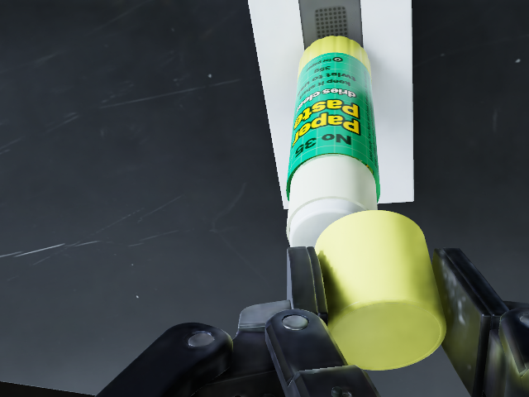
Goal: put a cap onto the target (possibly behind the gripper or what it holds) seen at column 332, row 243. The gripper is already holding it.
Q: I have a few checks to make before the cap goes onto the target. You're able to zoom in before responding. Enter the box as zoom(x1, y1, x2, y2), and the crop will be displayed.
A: zoom(220, 90, 480, 350)
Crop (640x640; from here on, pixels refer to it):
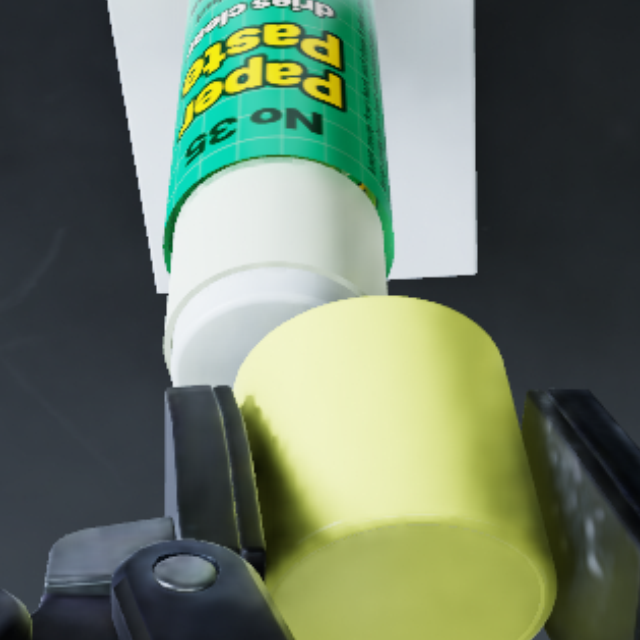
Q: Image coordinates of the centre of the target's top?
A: x=276, y=378
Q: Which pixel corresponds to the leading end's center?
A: x=367, y=393
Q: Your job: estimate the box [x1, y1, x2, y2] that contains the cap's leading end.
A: [232, 294, 503, 480]
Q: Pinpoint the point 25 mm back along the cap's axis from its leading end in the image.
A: x=398, y=577
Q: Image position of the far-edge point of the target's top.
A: x=279, y=455
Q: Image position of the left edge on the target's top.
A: x=169, y=380
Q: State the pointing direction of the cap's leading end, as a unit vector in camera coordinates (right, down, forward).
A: [0.00, -0.67, 0.74]
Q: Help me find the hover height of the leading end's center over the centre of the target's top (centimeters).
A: 0.6 cm
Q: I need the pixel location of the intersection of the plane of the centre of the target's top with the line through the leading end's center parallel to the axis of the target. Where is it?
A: x=365, y=359
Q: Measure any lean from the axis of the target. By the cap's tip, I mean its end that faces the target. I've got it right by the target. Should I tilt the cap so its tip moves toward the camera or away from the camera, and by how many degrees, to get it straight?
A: Tip away from the camera, 5°
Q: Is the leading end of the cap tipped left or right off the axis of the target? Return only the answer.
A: left
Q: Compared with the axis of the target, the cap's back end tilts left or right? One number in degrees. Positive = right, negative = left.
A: 5
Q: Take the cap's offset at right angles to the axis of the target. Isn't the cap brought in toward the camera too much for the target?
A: Yes
